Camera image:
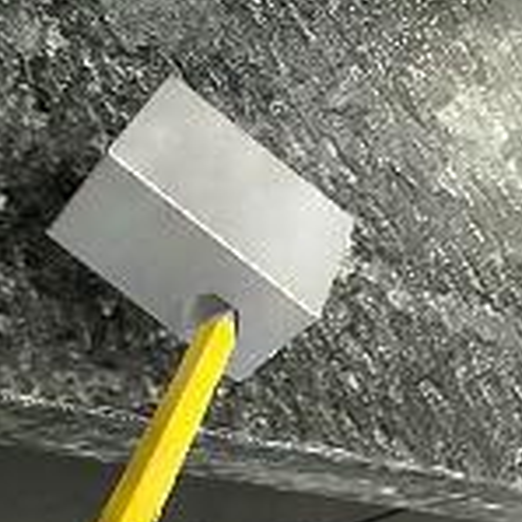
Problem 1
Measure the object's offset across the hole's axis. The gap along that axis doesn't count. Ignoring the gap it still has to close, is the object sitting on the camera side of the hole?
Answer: Yes

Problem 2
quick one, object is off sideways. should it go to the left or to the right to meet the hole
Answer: to the left

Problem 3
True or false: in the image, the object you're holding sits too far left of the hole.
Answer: False

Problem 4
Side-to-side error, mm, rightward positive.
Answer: 2.7 mm

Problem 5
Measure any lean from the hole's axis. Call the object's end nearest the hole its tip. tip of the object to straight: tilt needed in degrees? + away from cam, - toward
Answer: -10°
